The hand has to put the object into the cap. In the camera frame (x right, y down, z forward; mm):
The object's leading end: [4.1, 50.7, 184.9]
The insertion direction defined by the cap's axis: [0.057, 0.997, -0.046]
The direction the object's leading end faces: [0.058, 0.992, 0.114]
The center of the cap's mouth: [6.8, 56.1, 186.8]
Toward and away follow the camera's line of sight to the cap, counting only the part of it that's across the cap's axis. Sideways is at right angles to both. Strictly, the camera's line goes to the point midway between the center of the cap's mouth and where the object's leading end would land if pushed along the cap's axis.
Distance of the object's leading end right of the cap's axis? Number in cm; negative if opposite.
-0.24

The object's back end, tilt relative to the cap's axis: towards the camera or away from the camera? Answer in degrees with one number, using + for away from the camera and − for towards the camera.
-9

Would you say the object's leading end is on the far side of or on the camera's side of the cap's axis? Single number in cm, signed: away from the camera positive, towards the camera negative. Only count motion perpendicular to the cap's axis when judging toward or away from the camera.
-0.21
